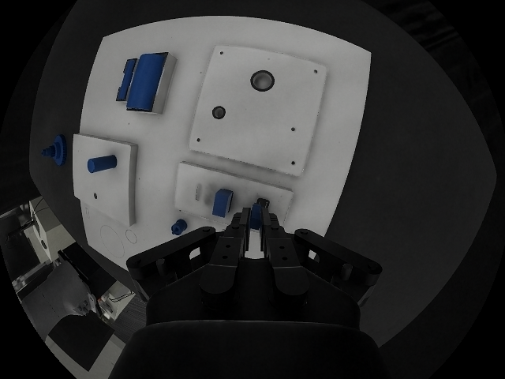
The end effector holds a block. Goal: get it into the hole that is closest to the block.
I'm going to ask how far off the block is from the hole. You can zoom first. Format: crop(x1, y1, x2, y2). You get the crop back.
crop(200, 160, 300, 260)
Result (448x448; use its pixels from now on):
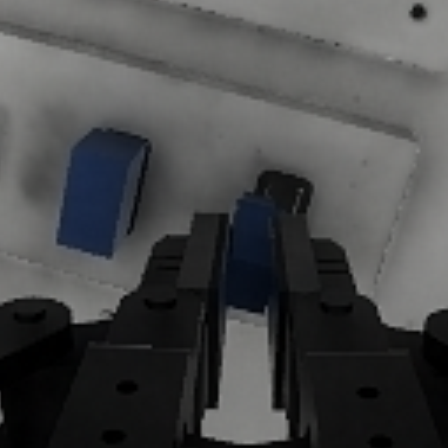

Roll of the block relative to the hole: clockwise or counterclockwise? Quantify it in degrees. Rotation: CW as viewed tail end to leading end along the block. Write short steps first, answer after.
Across its leading end, its midline runs from [233, 229] to [262, 237]
Matched to the hole, that would run from [233, 229] to [263, 236]
So it's rolled about 1° clockwise
=> clockwise, 1 degree

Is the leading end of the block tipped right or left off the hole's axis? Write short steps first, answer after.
Leading end at [248, 233]
20 mm back along its center line: [247, 272]
If it were straight, that would be at [238, 272]
The difference has a component of 8.3 px right
At about 5.31 px/mm, that's 8.3 / 5.31 = 1.6 mm
Its tail end leans asin(1.6 / 20) = 5° that way, so its leading end points left
=> left

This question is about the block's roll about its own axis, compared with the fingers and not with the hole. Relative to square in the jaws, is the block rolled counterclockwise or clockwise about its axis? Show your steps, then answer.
Across its leading end, its midline runs from [233, 229] to [262, 237]
Square in the fingers, that would run from [233, 232] to [263, 233]
So it's rolled about 14° clockwise
=> clockwise

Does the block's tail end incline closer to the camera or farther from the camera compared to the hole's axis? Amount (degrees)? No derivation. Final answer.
closer, 1 degree

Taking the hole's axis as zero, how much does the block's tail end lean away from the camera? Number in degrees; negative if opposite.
-1
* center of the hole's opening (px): [274, 225]
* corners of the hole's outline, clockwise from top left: [268, 179], [303, 188], [279, 269], [246, 260]
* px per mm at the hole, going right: 4.7
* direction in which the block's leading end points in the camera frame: [0.02, -0.25, 0.97]
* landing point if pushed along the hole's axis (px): [249, 228]
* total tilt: 5 degrees
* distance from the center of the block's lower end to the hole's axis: 5.4 mm
